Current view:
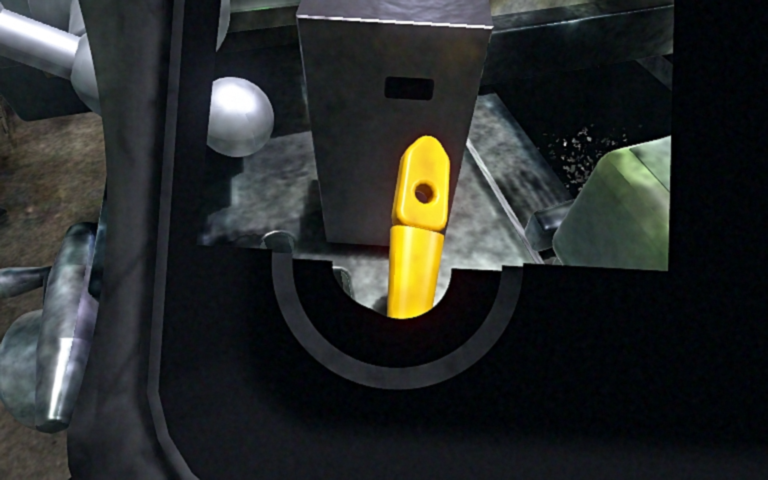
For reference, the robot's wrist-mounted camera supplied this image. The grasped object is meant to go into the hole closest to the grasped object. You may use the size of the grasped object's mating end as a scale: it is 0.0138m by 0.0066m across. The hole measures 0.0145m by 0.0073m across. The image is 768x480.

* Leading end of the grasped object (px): [427, 140]
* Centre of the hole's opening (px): [408, 88]
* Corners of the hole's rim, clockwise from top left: [384, 76], [434, 79], [432, 100], [384, 97]
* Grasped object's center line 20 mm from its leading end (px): [420, 207]
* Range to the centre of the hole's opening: 13.6 cm
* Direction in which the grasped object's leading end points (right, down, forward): [0.12, -0.95, 0.30]
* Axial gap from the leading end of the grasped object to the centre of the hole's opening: 18.5 mm
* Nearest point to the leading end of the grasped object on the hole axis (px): [407, 129]
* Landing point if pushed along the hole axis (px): [427, 99]
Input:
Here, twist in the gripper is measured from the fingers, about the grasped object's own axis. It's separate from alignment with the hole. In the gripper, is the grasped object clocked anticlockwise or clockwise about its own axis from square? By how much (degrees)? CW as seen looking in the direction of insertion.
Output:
16 degrees clockwise
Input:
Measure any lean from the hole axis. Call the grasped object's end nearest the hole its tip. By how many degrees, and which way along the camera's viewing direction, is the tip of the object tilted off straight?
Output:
19° toward the camera
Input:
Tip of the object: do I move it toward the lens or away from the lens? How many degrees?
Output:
Away from the lens, 19°
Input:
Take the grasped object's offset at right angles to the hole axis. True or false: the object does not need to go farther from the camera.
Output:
True
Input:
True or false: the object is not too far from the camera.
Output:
False
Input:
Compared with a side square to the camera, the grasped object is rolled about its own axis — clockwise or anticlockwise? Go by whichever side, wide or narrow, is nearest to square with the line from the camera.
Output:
Clockwise
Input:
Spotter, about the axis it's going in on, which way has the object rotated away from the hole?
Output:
Clockwise
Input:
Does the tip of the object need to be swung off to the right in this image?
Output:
No.
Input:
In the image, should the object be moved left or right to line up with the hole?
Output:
Left
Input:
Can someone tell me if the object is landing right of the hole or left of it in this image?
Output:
It's landing right of it.
